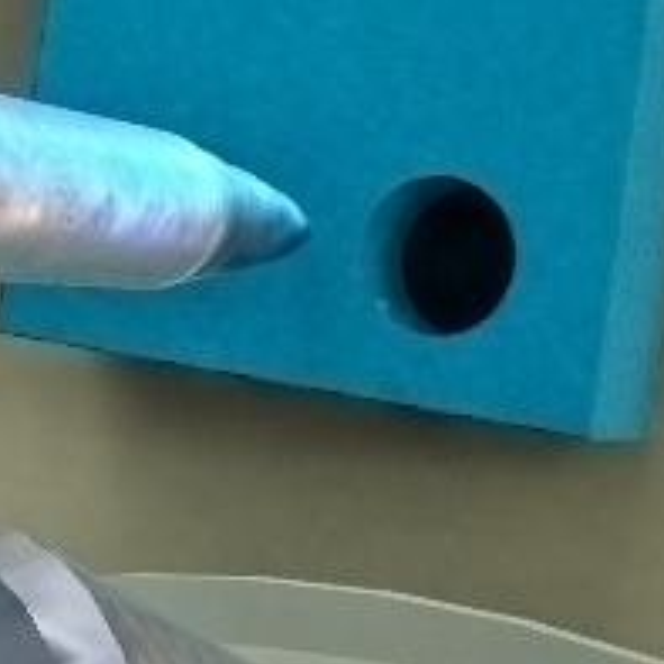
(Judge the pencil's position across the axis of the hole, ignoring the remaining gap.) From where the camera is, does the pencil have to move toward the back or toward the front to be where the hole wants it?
front
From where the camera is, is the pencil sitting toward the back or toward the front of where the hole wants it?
back
